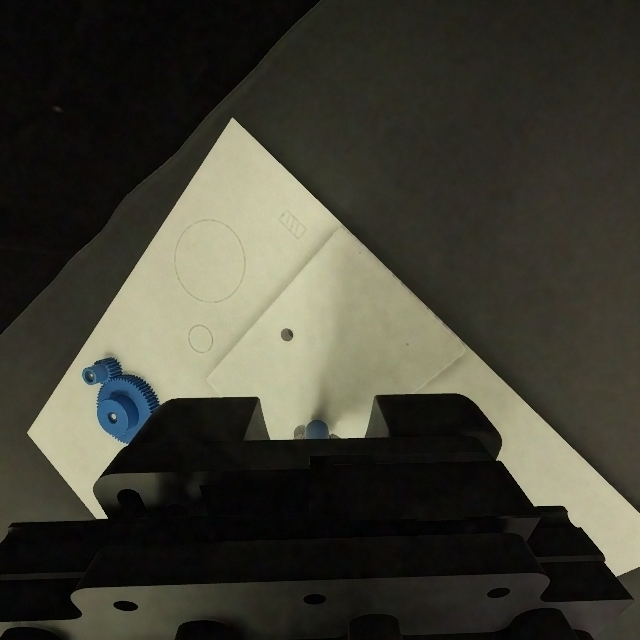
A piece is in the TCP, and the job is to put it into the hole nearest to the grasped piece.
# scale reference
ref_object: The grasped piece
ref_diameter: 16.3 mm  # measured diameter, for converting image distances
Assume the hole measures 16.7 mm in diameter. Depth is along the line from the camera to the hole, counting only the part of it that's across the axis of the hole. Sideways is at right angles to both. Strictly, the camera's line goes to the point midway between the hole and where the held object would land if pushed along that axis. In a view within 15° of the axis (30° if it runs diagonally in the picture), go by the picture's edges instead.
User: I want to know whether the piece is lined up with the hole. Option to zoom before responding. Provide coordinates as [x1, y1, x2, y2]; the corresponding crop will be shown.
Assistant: [260, 390, 360, 490]
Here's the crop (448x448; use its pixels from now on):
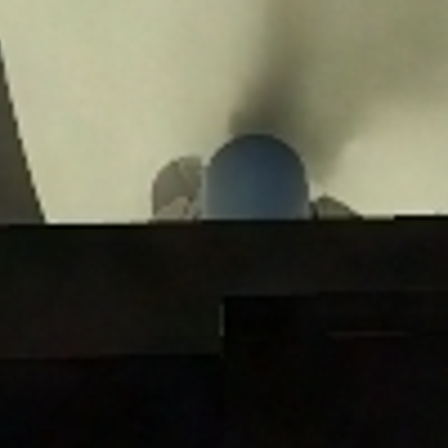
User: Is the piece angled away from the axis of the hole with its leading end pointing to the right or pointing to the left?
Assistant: left
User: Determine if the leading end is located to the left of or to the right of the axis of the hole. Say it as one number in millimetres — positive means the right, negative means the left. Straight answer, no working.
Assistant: 6.0
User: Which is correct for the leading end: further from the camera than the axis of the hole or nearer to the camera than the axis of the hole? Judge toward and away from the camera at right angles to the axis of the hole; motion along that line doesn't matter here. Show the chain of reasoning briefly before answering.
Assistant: Leading end at [254, 186], hole at [201, 206]
Gap along the axis ≈ 3.6 mm
Pushed straight in, it lands at [260, 173]
Its miss has a component of 58.4 px nearer to the camera
Scale that way ≈ 5.64 px/mm
Offset = 58.4 / 5.64 = 10.4 mm
=> nearer
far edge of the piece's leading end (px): [233, 235]
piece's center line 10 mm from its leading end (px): [255, 216]
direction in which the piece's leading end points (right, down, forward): [-0.02, -0.01, 1.00]
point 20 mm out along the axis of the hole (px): [158, 286]
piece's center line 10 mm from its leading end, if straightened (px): [237, 224]
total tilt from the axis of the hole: 17°
